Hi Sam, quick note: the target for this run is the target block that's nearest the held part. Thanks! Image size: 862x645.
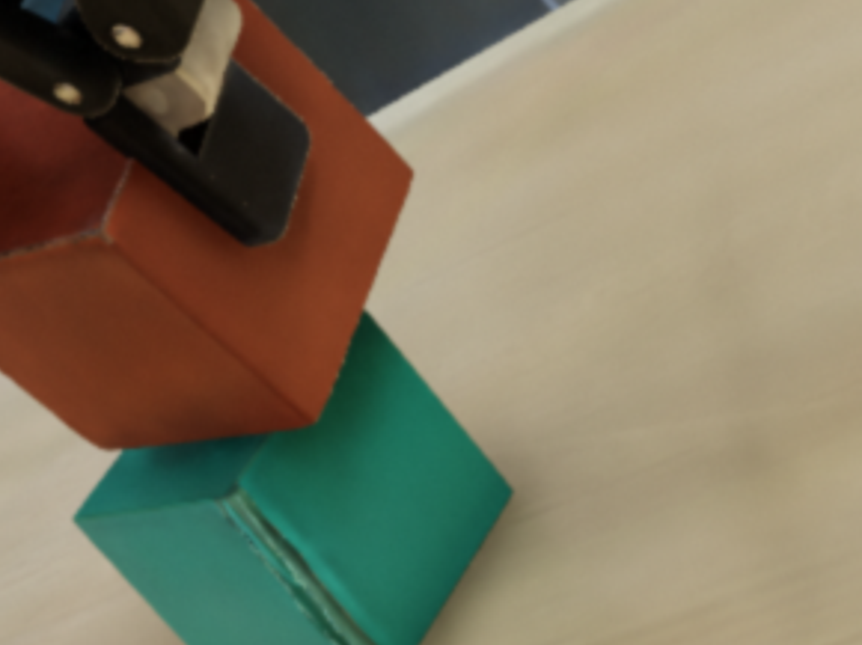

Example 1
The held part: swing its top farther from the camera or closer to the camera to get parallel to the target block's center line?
Farther
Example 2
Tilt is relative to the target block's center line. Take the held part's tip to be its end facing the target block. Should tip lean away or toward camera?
toward
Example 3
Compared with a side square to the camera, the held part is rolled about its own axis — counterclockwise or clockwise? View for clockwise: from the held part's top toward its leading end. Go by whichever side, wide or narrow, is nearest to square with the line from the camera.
Counterclockwise
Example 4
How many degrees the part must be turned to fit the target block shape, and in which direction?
3.6° clockwise
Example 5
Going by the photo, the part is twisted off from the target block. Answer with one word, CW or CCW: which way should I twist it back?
CW
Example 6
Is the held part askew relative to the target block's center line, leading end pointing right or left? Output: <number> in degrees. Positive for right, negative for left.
+6.2
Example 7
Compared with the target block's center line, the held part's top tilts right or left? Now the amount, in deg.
6.2° left
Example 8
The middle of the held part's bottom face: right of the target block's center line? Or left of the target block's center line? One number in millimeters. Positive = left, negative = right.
-15.8
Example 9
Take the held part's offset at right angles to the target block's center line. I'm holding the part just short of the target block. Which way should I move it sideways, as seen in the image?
Left.
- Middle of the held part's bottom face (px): x=257, y=316
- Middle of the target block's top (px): x=214, y=412
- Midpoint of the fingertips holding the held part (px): x=175, y=235
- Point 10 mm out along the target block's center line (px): x=177, y=369
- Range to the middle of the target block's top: 35.3 cm
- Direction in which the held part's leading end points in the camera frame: [0.65, 0.56, 0.52]
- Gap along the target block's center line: 8.1 mm
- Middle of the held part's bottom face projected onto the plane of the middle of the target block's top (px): x=287, y=351
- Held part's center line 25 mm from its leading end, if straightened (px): x=162, y=205
